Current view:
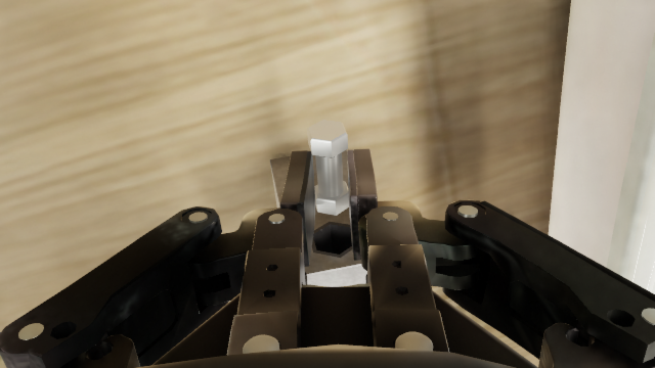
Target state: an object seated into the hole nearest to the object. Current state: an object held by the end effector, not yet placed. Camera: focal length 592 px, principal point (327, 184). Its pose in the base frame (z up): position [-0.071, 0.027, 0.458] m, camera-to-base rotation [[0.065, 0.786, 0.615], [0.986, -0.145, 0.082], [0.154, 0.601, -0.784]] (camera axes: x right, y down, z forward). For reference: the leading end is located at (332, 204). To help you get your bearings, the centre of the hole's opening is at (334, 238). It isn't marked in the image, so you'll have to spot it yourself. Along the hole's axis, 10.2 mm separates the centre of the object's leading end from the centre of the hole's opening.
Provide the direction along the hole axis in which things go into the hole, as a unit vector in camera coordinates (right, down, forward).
[0.06, 0.79, 0.62]
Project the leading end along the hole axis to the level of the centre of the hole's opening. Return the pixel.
(334, 225)
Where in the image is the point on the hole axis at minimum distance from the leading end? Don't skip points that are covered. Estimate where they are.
(332, 216)
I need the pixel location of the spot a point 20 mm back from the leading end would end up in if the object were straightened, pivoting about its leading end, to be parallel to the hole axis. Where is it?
(328, 157)
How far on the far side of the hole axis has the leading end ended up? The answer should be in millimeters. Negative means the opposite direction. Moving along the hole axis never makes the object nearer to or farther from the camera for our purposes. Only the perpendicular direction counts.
+7
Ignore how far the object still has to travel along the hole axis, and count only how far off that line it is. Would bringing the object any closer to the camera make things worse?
No
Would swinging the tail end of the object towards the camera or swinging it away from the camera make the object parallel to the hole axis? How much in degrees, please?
1° away
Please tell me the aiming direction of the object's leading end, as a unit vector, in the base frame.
[1.00, 0.00, -0.02]
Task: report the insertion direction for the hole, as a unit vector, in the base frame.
[1.00, 0.00, 0.00]
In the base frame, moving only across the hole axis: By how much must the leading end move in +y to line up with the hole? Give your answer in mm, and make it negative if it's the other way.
-1
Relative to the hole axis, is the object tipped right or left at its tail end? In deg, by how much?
0°
